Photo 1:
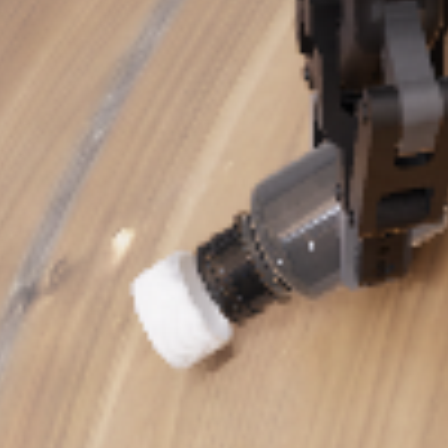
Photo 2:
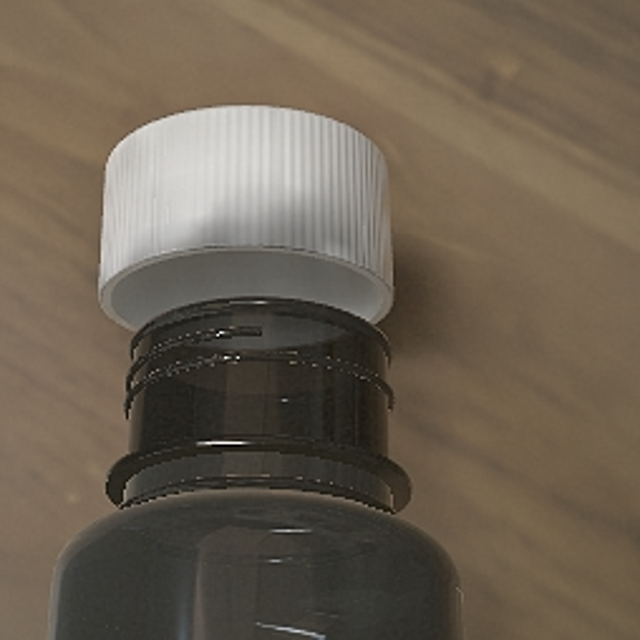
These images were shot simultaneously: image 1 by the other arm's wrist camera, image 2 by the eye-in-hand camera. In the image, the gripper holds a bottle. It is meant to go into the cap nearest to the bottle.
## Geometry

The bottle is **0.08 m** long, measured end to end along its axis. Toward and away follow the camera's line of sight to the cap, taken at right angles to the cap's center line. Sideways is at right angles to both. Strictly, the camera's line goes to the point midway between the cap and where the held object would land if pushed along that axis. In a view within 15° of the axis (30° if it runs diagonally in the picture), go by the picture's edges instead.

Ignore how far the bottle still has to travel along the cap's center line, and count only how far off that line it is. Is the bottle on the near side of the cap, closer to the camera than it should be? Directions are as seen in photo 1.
No
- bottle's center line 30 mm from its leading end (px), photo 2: (256, 589)
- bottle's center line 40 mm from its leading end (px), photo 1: (318, 223)

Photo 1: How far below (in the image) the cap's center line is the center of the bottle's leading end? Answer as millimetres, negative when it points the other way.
0
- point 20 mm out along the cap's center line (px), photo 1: (254, 265)
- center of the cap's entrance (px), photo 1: (204, 295)
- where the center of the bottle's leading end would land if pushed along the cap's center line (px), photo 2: (260, 307)
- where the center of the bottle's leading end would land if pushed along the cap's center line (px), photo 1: (206, 294)
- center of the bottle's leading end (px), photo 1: (219, 286)
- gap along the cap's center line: 6 mm
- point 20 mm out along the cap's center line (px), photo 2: (245, 459)

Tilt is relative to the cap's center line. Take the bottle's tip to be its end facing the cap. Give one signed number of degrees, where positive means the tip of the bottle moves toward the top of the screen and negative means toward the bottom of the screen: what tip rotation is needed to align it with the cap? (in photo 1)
2

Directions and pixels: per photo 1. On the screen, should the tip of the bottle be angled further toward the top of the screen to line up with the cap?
Yes
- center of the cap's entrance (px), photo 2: (245, 303)

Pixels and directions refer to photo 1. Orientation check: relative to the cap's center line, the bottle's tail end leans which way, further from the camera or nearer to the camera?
nearer
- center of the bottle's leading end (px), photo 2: (260, 349)
